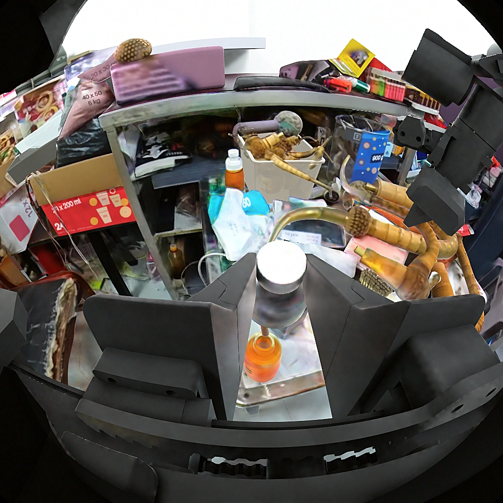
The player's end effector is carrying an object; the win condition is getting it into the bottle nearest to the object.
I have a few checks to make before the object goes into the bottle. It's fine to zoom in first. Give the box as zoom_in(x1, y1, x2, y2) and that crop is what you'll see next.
zoom_in(200, 290, 300, 390)
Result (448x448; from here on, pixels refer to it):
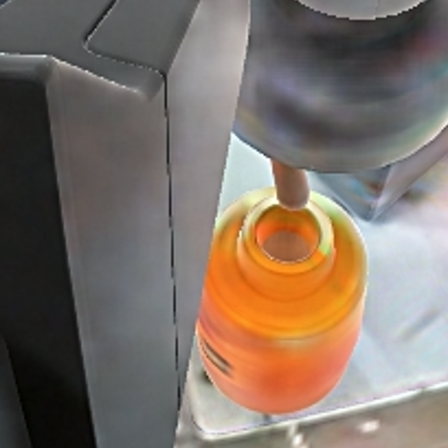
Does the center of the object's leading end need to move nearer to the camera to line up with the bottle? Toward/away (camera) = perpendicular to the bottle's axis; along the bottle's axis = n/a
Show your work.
Leading end at (292, 196), bottle at (288, 232)
Gap along the axis ≈ 27.2 mm
Pushed straight in, it lands at (287, 242)
Its miss has a component of 10.5 px nearer to the camera
Scale that way ≈ 4.03 px/mm
Offset = 10.5 / 4.03 = 2.6 mm
=> no
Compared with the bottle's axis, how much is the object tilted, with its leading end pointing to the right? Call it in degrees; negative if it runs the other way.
-1
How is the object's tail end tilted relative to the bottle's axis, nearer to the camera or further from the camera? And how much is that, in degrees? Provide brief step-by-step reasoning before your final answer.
If it were straight, the object would be seen about 23° from end-on
It's seen about 15° from end-on
Its tail end leans 23 - 15 = 8° nearer to the camera, so its leading end points further from the camera
=> nearer, 8 degrees
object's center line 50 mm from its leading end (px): (307, 120)
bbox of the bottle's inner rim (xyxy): [256, 203, 320, 261]
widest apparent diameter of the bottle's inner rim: 64 px
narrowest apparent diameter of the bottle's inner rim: 58 px
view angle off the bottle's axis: 21 degrees
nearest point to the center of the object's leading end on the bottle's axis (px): (293, 184)
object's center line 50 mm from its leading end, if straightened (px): (306, 76)
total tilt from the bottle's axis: 9 degrees
